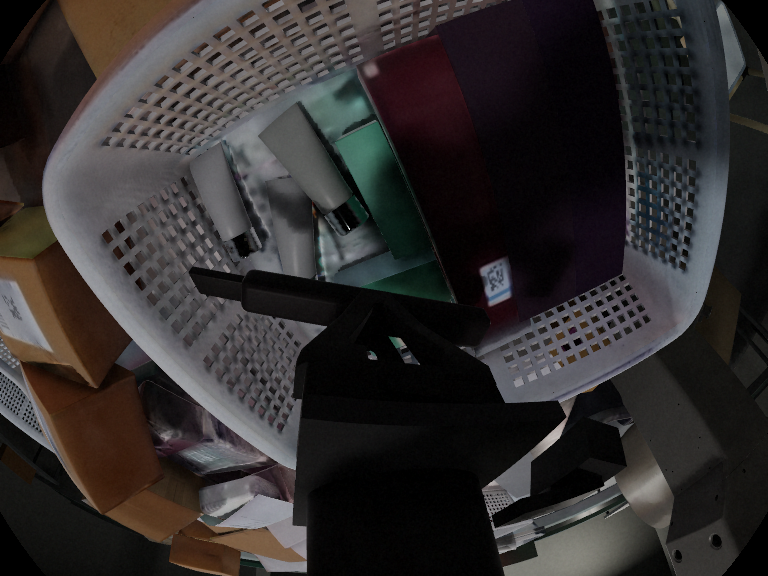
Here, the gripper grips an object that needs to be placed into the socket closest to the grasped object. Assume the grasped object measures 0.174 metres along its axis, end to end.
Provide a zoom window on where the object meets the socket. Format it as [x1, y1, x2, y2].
[330, 200, 610, 480]
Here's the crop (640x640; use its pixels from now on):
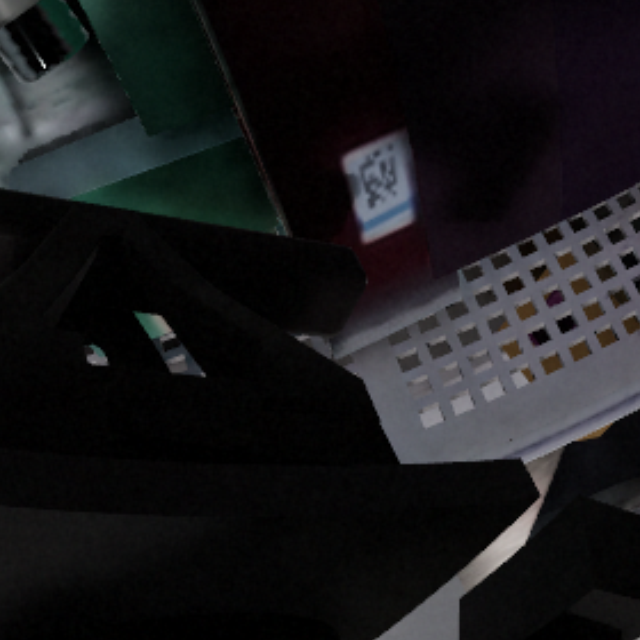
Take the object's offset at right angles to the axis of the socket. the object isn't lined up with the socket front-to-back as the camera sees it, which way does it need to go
back, away from the camera
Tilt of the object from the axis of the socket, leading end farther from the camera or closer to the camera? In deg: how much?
closer, 15 deg
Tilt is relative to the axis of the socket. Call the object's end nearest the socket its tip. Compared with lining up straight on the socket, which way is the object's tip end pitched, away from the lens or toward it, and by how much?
Toward the lens, 15°
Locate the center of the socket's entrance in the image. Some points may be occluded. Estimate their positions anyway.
(554, 321)
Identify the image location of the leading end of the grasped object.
(349, 293)
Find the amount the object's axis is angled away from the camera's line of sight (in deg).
57 deg
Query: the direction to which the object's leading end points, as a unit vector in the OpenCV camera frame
[0.96, 0.17, 0.23]
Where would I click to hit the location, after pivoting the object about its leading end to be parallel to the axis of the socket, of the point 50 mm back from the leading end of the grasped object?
(202, 271)
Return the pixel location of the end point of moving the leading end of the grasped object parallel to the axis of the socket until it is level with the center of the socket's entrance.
(577, 324)
